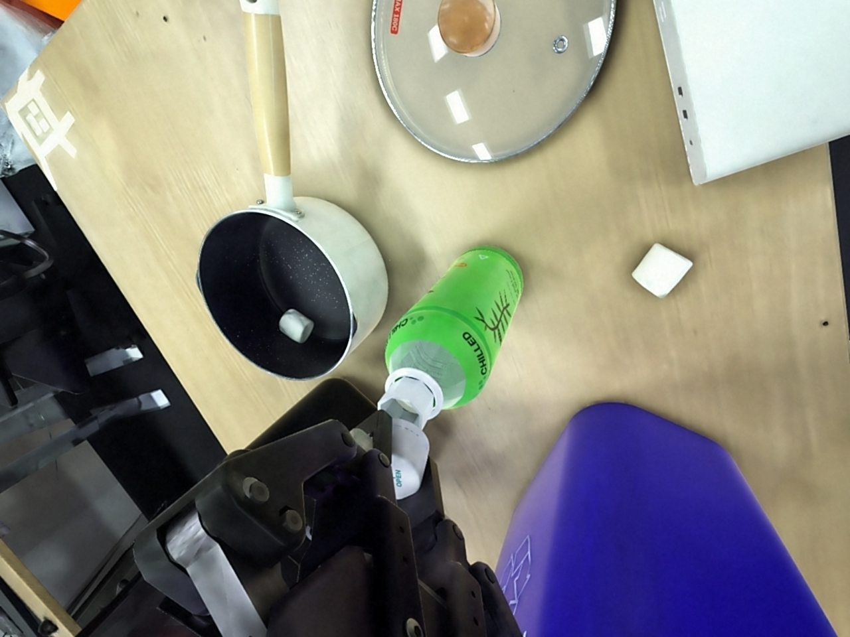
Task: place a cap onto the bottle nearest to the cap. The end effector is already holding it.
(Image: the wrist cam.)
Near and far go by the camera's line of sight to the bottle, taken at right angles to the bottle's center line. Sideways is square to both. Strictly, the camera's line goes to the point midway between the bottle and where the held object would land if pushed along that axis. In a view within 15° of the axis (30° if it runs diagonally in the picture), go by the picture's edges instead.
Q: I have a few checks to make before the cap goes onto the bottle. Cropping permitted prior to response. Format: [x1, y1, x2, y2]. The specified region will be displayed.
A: [340, 360, 470, 490]
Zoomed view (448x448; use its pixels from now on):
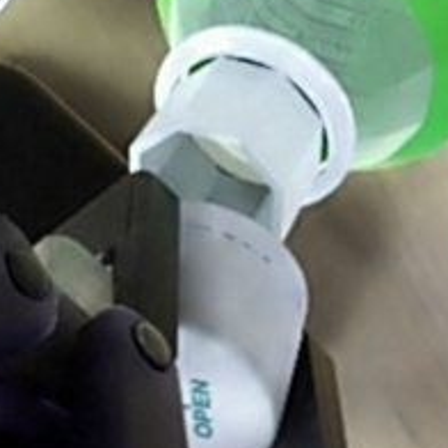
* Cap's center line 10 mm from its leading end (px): (182, 338)
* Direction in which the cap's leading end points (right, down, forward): [0.19, -0.47, 0.86]
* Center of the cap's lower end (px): (201, 282)
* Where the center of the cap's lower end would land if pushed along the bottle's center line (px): (224, 243)
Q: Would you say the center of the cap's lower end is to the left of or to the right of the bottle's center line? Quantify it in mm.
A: 6 mm right
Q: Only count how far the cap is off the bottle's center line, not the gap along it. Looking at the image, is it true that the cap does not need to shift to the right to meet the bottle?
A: Yes
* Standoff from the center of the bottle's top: 8 mm
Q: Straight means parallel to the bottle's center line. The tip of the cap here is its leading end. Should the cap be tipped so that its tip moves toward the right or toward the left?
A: Its tip should move toward the right.
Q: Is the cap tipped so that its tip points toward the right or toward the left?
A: Its tip points toward the left.
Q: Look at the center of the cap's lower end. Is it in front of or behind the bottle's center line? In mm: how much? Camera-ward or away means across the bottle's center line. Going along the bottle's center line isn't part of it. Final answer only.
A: 6 mm behind
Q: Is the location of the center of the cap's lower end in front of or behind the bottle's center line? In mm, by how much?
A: 6 mm behind
